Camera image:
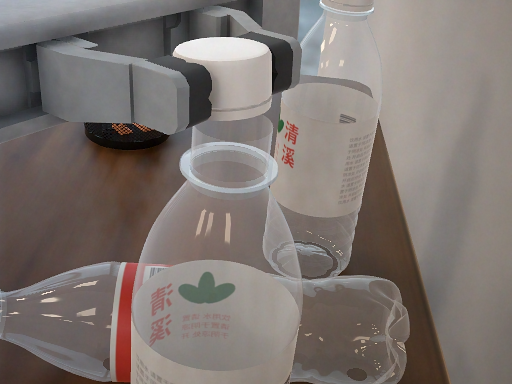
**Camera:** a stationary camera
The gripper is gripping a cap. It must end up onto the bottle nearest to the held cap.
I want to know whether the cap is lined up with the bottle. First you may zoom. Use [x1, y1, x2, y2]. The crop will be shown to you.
[100, 0, 330, 230]
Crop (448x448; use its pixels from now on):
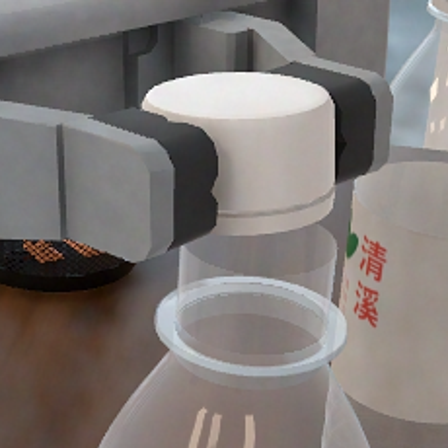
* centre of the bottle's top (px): [251, 316]
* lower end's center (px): [239, 203]
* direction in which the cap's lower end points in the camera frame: [-0.01, 0.90, 0.43]
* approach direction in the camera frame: [-0.10, 0.86, 0.51]
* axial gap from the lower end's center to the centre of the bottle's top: 20.5 mm
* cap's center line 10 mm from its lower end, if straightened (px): [244, 146]
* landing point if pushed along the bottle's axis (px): [230, 313]
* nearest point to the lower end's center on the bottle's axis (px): [261, 206]
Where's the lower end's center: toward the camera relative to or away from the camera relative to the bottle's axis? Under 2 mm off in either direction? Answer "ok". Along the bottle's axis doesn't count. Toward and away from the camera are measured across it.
ok
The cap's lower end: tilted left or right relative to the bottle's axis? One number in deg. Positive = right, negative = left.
5
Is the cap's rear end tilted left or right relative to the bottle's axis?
left
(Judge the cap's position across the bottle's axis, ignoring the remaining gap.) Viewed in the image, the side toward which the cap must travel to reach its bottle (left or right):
Right
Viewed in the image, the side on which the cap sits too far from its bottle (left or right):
Left
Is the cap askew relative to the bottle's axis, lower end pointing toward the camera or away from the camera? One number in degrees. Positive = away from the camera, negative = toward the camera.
-5
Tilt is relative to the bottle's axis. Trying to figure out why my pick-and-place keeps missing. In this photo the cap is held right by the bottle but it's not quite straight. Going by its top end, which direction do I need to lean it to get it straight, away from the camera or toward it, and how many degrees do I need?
Toward the camera, 5°
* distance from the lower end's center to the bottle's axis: 3.8 mm
